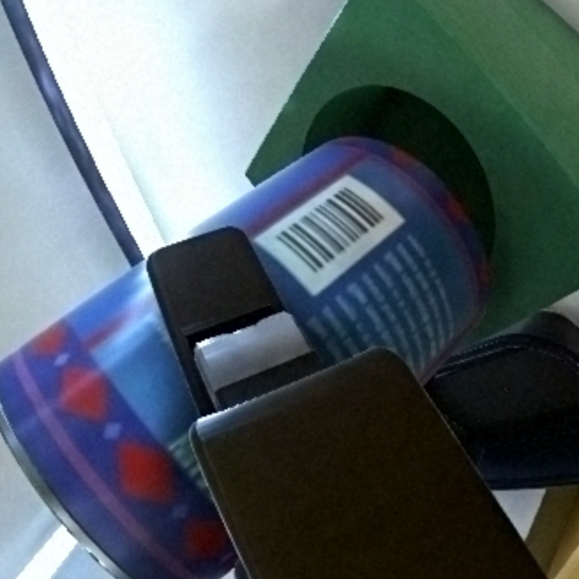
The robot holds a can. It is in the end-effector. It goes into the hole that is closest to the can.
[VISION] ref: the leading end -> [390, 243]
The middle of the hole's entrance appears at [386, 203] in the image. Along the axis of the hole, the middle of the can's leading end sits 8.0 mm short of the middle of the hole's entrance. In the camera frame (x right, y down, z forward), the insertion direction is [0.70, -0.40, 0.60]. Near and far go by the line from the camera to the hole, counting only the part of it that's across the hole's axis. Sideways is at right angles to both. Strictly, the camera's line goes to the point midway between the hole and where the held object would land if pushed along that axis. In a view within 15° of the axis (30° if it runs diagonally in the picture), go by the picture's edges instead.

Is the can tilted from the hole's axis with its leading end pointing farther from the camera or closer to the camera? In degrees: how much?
closer, 9°
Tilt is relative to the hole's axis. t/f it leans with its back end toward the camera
false
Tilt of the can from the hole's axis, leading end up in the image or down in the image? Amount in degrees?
up, 6°
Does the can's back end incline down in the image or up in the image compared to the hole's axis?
down
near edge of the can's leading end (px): [464, 204]
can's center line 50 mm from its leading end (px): [271, 342]
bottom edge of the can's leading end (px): [456, 334]
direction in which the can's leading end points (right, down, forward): [0.71, -0.53, 0.46]
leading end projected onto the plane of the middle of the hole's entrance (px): [405, 233]
